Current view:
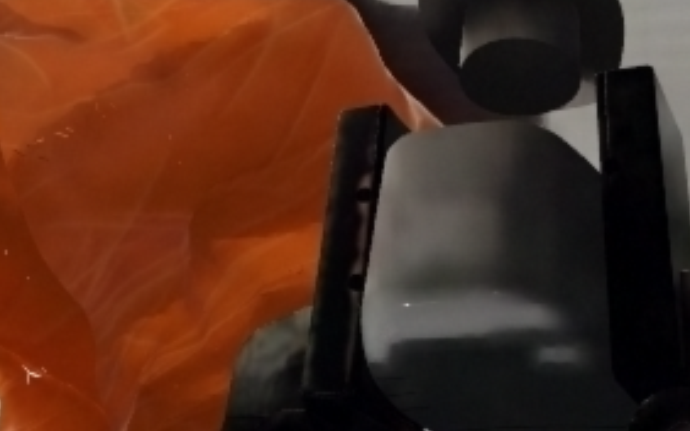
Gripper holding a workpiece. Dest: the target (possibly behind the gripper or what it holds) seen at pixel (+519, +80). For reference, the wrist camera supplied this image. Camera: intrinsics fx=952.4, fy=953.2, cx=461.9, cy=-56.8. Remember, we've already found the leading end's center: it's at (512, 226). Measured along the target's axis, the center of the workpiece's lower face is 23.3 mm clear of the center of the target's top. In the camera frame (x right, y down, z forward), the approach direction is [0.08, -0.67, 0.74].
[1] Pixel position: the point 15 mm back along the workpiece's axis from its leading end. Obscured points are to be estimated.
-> (506, 340)
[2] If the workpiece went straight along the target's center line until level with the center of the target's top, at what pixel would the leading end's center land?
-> (519, 87)
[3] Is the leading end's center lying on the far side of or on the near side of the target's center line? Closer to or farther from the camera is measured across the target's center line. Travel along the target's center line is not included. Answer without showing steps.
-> far side
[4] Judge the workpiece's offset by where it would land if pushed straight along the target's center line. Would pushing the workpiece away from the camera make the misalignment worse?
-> Yes
